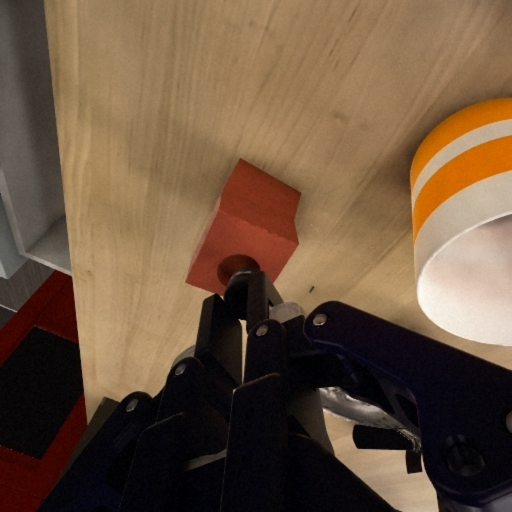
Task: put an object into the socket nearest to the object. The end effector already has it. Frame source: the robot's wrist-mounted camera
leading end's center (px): x=249, y=286
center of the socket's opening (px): x=238, y=272
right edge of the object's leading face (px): x=270, y=288
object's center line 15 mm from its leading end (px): x=245, y=300
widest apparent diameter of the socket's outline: 44 px
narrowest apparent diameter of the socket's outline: 36 px
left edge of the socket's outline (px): x=216, y=272
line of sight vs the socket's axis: 36.5°
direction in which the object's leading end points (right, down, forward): [0.09, -0.32, 0.94]
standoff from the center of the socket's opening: 14 mm
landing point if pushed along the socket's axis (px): x=249, y=270
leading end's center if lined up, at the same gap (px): x=237, y=289
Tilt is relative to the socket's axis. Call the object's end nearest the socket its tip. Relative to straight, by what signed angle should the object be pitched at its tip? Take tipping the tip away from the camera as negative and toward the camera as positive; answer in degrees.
+14.2°
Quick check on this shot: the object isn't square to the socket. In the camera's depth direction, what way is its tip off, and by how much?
Away from the camera, 14.2°
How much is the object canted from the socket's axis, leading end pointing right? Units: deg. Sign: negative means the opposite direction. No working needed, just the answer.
+6.4
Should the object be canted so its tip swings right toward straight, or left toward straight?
Left
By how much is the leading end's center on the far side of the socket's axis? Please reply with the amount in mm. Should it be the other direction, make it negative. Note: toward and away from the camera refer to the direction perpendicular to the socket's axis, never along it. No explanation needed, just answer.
-2
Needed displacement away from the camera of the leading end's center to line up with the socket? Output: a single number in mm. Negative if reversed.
+2
